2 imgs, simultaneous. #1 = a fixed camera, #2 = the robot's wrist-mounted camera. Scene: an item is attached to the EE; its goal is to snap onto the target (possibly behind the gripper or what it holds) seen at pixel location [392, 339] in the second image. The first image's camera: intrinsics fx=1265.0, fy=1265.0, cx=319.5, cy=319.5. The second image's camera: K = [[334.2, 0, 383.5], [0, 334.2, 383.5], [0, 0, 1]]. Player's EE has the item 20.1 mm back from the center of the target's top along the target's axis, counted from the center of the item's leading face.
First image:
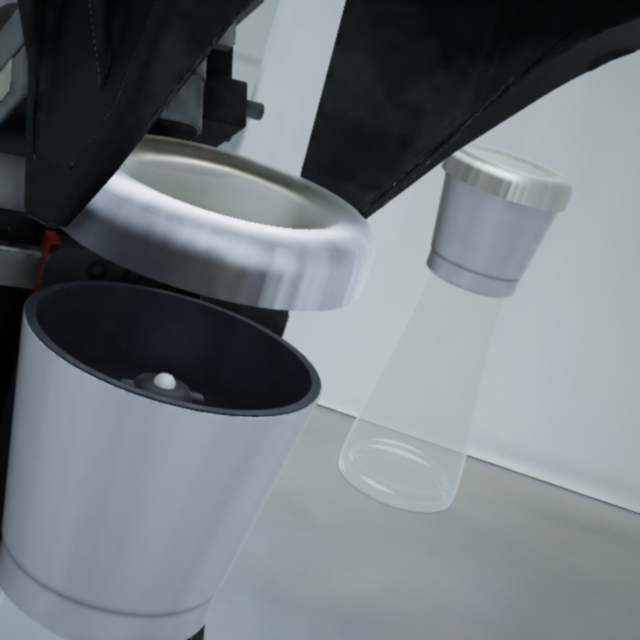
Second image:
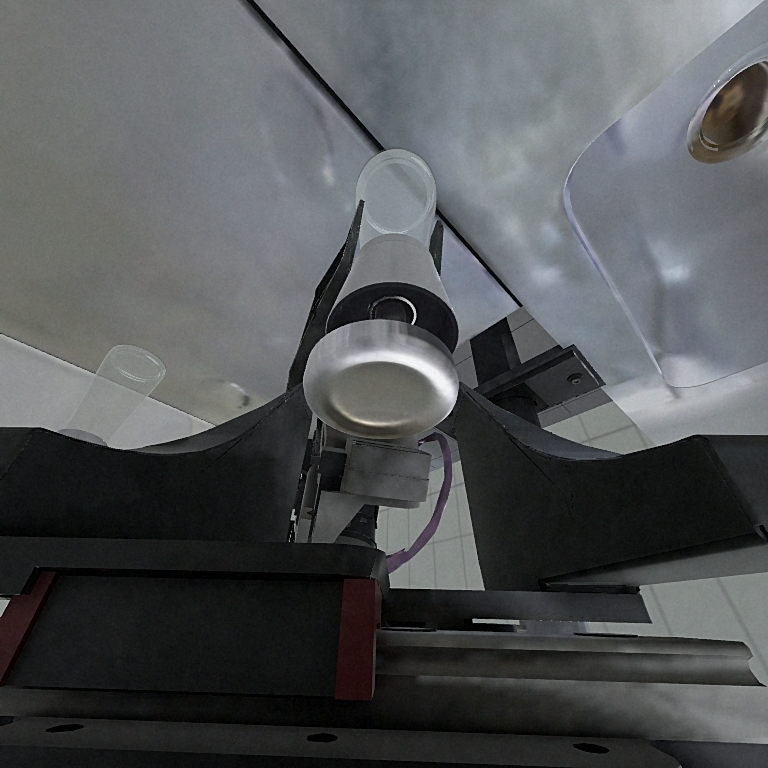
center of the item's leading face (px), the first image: [209, 243]
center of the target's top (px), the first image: [176, 342]
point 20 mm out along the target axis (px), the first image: [204, 251]
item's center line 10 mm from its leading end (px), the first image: [222, 197]
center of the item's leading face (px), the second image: [381, 378]
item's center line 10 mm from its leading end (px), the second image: [380, 396]
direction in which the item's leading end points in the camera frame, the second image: [0.02, -0.76, 0.65]
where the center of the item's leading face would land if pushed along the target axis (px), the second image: [382, 346]
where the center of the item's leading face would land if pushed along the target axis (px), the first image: [182, 333]
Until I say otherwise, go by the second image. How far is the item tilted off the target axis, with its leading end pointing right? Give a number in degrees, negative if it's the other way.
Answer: -1
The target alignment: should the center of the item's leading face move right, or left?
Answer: right
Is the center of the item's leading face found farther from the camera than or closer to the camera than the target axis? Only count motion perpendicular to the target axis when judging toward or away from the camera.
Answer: farther
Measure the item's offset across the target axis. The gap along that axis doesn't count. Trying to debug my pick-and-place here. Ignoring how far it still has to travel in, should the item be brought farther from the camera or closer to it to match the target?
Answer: Closer
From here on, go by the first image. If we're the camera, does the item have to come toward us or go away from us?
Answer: toward us
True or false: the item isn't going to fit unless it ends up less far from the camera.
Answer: True
